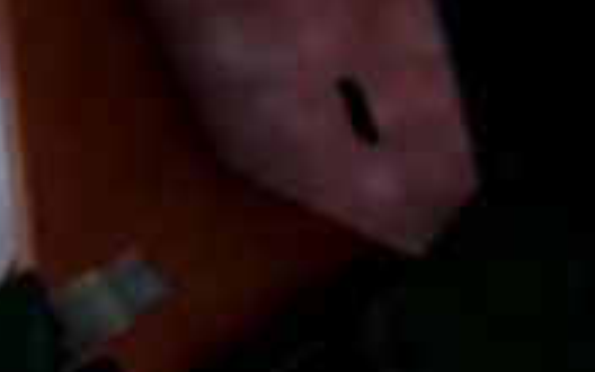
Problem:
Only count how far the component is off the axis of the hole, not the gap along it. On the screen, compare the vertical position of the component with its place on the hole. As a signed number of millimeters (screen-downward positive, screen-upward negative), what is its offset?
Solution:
+1.8 mm

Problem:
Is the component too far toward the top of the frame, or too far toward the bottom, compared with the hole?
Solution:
Too far toward the bottom

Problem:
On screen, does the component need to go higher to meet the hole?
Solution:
Yes

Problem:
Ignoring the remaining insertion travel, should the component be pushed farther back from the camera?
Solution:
Yes.

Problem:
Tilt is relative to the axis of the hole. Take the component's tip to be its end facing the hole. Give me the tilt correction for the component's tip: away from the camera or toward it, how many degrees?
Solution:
Away from the camera, 13°

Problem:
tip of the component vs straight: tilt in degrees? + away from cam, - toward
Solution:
-13°

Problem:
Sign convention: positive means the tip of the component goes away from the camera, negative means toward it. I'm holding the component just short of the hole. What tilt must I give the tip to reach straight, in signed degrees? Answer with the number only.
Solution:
13
